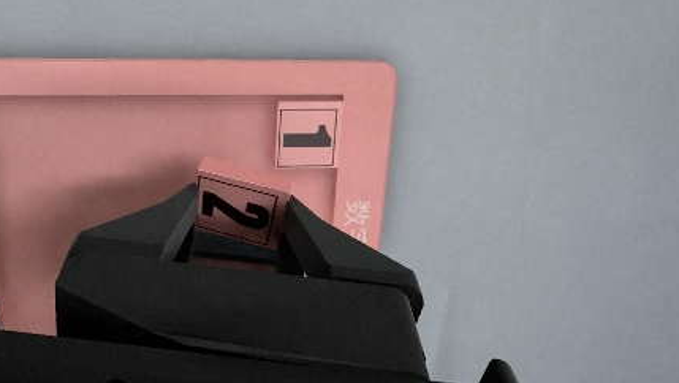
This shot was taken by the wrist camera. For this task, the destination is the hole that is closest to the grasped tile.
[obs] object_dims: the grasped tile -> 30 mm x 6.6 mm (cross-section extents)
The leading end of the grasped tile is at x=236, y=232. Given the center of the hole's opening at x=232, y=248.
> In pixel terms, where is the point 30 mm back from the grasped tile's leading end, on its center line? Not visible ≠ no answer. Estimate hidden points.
x=245, y=173

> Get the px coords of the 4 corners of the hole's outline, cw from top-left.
x=186, y=229, x=281, y=241, x=280, y=266, x=182, y=255

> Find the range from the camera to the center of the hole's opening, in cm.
20.9 cm

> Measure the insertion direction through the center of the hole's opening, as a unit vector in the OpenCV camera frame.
[-0.07, 0.64, 0.76]

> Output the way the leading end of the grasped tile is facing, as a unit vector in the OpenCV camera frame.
[-0.06, 0.65, 0.76]

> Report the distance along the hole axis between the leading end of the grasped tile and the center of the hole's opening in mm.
6.8 mm

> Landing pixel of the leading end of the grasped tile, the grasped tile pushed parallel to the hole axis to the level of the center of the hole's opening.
x=234, y=243

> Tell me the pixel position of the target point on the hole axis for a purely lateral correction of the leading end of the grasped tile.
x=234, y=236

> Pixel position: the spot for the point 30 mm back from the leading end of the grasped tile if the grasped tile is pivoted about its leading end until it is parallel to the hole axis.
x=246, y=174

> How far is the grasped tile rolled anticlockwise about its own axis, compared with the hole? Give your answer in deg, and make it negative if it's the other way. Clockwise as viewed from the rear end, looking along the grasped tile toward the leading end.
-11

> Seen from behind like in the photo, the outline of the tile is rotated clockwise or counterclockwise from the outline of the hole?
clockwise

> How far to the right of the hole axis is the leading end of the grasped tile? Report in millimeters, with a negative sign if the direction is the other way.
0.4

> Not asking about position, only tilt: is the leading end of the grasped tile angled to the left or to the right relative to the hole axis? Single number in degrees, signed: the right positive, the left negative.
1

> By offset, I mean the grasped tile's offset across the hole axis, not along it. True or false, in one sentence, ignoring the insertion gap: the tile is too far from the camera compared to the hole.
True, it is too far from the camera.

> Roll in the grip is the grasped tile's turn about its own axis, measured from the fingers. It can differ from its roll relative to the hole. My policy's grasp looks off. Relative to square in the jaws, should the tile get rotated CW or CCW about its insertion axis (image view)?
CCW

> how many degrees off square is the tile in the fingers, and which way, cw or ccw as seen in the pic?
11° cw

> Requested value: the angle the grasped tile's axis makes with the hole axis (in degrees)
1°
